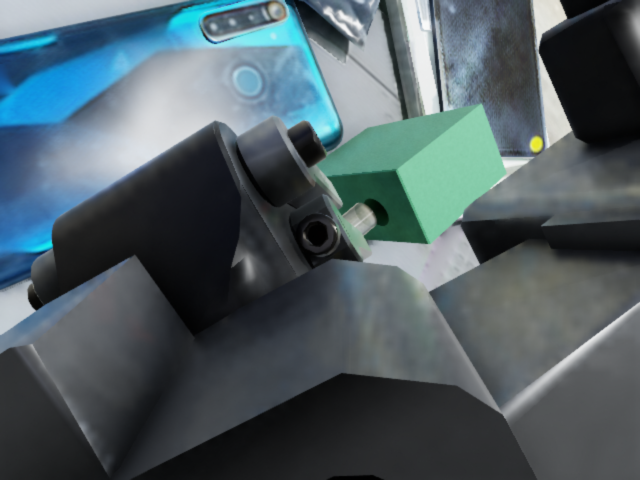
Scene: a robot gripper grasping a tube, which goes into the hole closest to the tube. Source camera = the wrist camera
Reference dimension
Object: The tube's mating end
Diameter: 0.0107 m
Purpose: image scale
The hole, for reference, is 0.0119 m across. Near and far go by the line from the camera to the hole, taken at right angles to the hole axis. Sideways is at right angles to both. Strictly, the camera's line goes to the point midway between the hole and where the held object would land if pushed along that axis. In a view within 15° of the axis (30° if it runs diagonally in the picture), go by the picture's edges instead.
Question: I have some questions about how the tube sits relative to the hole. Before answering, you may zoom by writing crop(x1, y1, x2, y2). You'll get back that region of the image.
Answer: crop(320, 160, 420, 260)
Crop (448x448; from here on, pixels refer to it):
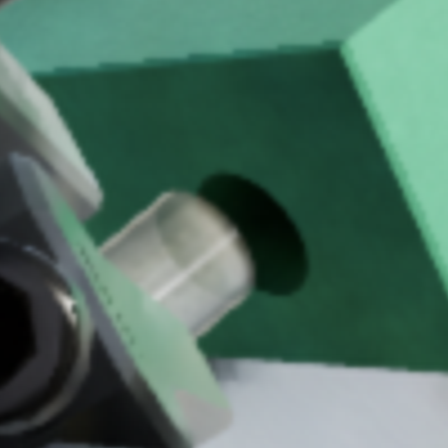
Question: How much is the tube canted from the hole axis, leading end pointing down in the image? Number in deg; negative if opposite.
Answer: -1.1
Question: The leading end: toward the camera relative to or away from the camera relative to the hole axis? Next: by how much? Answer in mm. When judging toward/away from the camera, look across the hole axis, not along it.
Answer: Away, 2.1 mm
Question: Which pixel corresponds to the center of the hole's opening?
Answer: [251, 234]
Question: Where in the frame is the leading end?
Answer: [204, 245]
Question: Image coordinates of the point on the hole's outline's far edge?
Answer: [220, 259]
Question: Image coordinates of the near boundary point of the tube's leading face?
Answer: [232, 223]
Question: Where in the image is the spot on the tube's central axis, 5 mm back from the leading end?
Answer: [164, 279]
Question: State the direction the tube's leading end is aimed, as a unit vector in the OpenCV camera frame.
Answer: [0.69, -0.57, 0.45]
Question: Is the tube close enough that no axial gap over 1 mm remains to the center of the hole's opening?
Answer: No
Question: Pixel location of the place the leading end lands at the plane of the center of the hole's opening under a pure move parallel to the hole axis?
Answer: [227, 227]
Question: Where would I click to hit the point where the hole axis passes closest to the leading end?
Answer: [228, 253]
